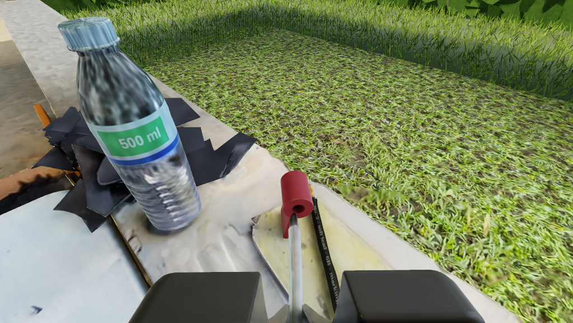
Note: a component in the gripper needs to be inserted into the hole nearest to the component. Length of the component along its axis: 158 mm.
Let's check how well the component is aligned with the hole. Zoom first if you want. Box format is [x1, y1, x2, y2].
[230, 190, 330, 290]
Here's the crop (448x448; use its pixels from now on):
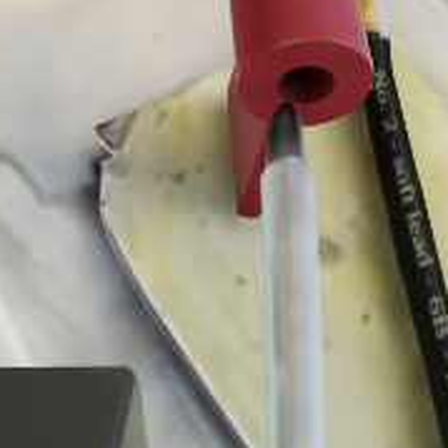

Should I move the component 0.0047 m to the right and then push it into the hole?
No. Swing the component's tail end 4° to the right and 18° away from the viewer, pivoting on its leading end. Then make that move, and push it straight in.
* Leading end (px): [286, 107]
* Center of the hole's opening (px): [306, 85]
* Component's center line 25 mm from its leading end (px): [287, 188]
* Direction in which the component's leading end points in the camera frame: [0.02, -0.41, 0.91]
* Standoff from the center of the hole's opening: 0.0051 m
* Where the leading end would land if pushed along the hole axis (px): [283, 87]
